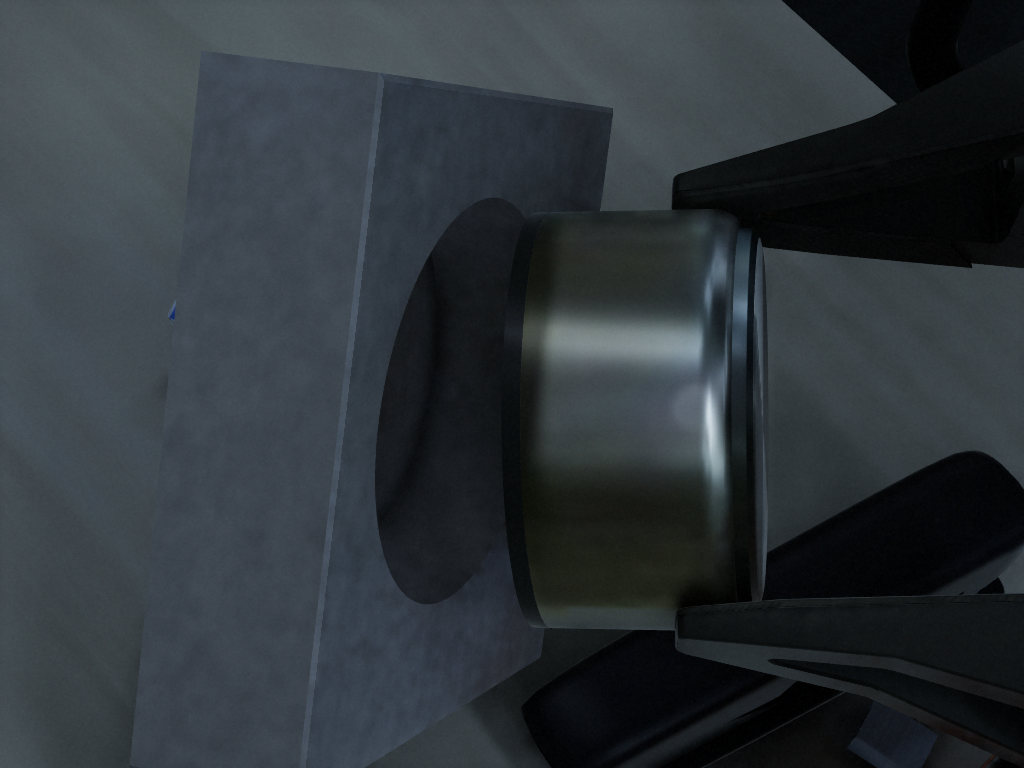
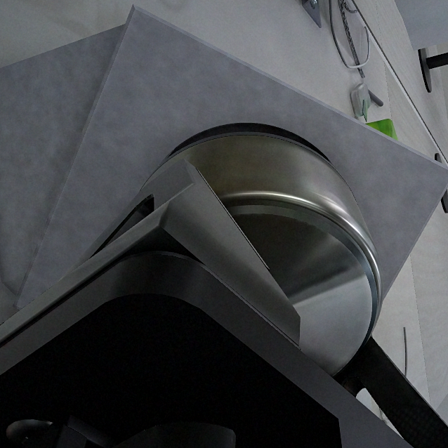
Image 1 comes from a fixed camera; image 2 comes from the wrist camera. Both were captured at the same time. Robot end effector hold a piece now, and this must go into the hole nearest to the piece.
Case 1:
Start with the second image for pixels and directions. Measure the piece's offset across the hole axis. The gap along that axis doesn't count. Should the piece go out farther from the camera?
Yes
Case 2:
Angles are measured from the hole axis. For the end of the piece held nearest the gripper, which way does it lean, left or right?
right
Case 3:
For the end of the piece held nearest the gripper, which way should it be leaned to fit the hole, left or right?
left
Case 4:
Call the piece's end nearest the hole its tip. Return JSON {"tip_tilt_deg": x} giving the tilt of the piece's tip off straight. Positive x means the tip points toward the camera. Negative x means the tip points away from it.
{"tip_tilt_deg": 15}
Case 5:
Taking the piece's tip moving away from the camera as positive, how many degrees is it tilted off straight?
-15°
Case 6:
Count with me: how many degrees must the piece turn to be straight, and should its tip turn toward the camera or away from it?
15 degrees, away from the camera.
